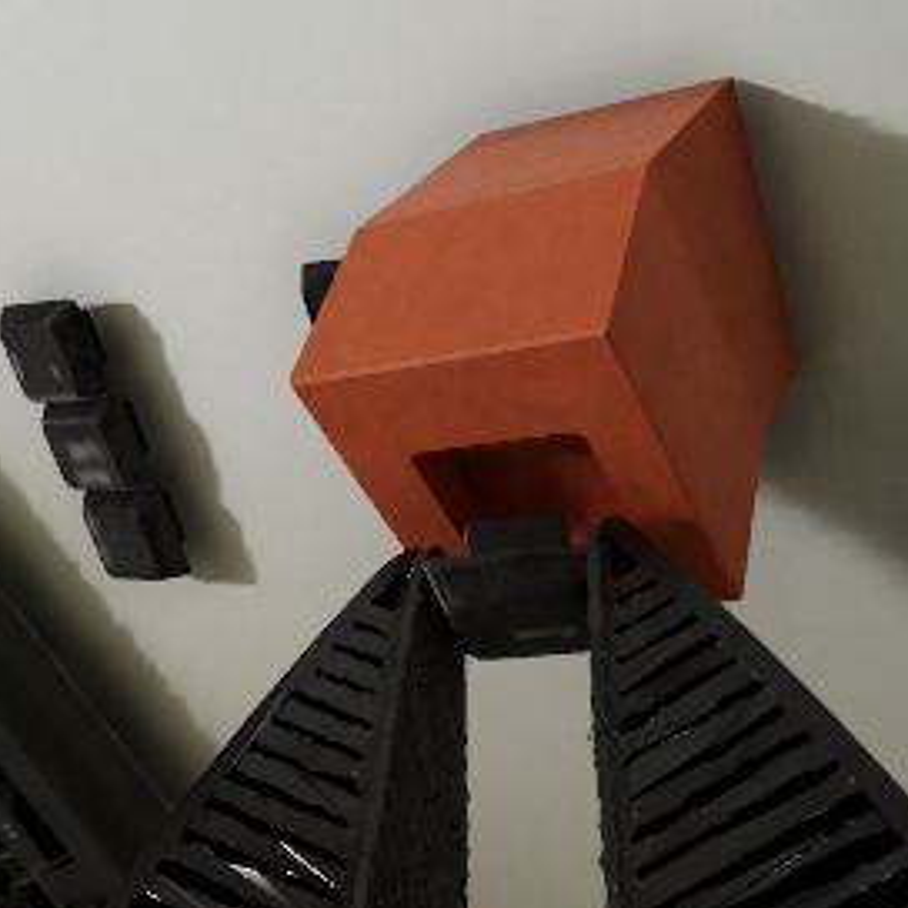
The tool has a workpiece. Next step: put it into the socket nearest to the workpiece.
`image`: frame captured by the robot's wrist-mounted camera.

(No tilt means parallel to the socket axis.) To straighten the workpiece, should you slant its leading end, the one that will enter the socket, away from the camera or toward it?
away
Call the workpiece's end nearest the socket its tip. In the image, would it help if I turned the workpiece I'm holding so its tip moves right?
Yes
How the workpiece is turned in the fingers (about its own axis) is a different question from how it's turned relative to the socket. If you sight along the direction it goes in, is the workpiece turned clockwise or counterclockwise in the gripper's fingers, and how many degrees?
Clockwise, 9 degrees
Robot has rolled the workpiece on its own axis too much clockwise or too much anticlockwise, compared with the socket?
clockwise
